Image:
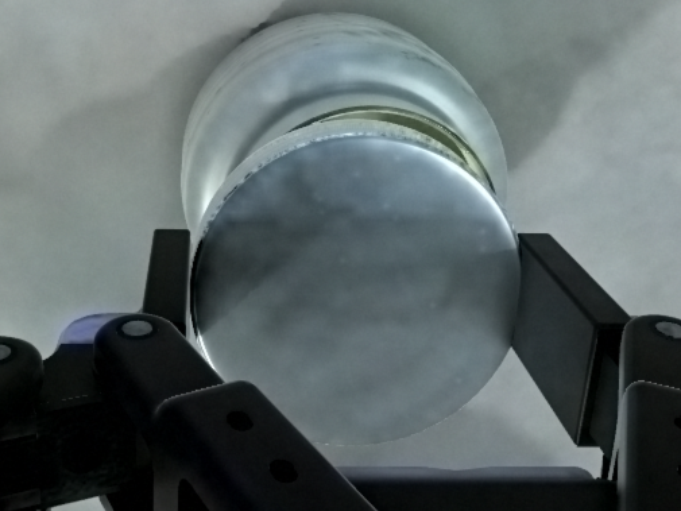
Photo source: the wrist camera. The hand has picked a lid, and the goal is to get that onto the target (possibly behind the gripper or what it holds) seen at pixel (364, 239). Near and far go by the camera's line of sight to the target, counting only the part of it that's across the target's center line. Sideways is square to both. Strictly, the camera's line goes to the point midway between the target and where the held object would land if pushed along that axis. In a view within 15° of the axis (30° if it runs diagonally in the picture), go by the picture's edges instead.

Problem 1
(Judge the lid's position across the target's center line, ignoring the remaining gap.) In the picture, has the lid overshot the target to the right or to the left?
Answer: It has overshot to the left.
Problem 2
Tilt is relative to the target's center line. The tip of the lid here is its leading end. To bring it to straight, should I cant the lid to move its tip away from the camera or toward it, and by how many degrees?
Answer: Tip toward the camera, 4°
